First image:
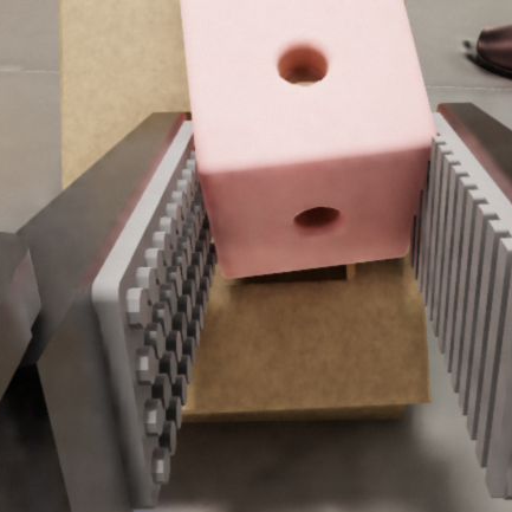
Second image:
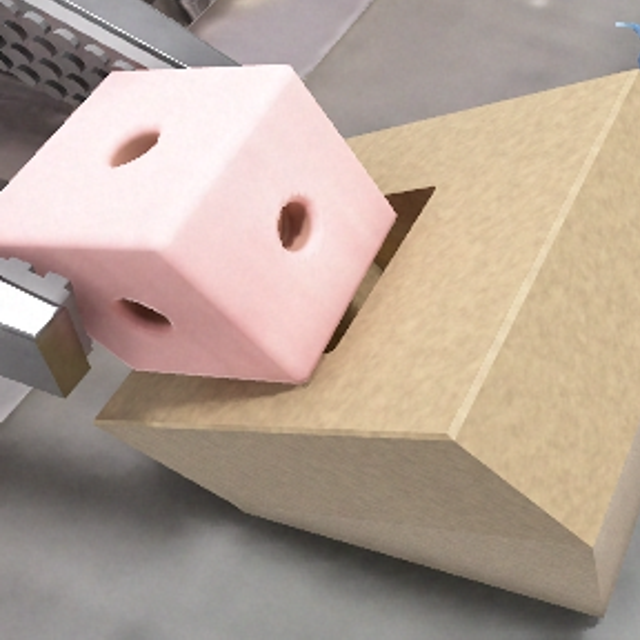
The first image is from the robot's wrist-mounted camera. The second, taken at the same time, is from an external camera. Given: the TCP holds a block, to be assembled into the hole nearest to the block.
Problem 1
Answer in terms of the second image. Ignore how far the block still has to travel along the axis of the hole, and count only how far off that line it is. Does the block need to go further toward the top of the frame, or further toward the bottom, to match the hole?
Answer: Further toward the top

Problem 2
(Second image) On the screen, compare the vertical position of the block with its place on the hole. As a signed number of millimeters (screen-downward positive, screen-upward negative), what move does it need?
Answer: -6.7 mm

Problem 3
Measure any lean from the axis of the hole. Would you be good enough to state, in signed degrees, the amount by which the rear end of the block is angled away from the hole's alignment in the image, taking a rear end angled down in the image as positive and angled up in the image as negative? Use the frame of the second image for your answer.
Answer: -6°

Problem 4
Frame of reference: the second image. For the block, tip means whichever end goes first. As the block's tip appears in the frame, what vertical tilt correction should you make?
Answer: Tip tilted up

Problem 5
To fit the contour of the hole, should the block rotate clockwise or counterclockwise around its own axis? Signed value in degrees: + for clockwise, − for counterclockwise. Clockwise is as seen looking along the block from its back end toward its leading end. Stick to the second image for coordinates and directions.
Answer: 5

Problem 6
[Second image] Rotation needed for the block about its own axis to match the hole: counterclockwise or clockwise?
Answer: Clockwise

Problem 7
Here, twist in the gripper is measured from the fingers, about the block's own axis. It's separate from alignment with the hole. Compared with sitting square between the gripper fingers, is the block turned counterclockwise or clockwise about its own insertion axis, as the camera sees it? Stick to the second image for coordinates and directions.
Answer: Counterclockwise

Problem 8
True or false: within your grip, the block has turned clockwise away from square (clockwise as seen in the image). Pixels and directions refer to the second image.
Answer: False

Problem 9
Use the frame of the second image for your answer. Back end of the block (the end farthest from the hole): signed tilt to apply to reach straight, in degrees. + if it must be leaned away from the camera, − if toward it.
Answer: 15°

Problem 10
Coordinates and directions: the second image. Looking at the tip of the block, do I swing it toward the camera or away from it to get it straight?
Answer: Toward
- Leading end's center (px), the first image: [303, 190]
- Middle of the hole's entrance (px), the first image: [261, 195]
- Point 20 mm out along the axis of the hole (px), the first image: [255, 154]
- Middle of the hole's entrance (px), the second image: [323, 271]
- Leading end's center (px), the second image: [272, 291]
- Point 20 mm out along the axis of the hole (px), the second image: [217, 181]
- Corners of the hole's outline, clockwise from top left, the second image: [317, 206], [438, 185], [332, 353], [208, 357]
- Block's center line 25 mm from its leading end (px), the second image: [155, 170]
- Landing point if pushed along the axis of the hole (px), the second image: [295, 308]
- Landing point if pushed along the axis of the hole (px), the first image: [302, 198]

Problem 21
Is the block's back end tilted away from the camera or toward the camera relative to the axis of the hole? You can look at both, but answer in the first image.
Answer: Away

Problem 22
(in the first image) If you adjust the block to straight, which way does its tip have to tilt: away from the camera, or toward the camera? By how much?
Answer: Away from the camera, 16 degrees

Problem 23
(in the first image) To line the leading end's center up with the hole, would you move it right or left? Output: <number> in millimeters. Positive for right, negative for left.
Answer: -7.0

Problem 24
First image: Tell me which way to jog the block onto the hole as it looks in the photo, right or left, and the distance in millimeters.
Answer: Left, 7.0 millimeters
